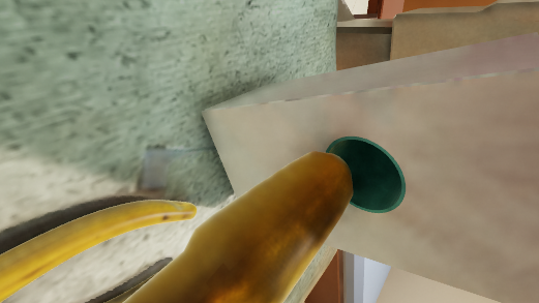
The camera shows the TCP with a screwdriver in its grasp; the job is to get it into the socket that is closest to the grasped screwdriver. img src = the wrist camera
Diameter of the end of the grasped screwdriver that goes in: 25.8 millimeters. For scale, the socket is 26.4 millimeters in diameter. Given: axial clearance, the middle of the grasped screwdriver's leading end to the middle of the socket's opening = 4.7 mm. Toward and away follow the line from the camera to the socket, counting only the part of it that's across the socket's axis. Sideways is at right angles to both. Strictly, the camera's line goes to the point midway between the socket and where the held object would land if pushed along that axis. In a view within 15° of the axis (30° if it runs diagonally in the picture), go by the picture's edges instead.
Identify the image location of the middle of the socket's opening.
[361, 175]
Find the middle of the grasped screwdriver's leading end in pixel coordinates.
[337, 166]
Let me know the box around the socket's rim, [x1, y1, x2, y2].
[327, 139, 401, 210]
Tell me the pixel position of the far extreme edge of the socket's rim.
[342, 195]
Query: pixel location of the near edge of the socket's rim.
[383, 152]
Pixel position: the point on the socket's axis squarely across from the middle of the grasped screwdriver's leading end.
[354, 184]
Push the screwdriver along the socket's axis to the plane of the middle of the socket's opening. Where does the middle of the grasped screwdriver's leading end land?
[344, 159]
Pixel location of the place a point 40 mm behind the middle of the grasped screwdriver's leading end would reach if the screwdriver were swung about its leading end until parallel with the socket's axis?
[241, 265]
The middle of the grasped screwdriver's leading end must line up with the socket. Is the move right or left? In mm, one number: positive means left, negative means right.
-7.4
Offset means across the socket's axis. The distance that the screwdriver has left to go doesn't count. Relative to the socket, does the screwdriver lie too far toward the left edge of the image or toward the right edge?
It lies too far toward the left edge.
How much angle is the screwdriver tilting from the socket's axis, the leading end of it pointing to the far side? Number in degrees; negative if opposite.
-13
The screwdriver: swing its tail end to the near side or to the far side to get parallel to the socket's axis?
near side
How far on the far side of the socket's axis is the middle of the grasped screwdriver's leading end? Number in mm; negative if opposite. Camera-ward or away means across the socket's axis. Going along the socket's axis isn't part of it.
-0.7
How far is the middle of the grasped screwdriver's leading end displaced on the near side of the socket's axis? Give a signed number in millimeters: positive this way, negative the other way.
0.7
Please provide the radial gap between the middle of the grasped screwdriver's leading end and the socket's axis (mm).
7.4 mm
